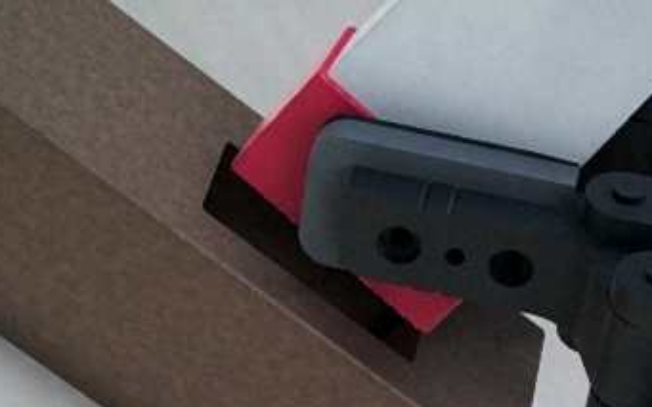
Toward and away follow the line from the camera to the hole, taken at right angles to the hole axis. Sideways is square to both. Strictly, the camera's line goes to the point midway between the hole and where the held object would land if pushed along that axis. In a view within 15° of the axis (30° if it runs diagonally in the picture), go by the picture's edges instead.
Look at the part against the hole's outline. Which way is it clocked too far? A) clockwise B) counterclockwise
A

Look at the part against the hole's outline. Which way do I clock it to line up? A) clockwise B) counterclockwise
B

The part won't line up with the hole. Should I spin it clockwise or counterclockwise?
Spin it 8° counterclockwise.

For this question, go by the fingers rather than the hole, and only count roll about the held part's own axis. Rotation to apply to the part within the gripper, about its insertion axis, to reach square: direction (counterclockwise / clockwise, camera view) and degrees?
counterclockwise, 8°

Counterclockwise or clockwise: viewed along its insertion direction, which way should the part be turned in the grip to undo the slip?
It should be turned counterclockwise in the grip.
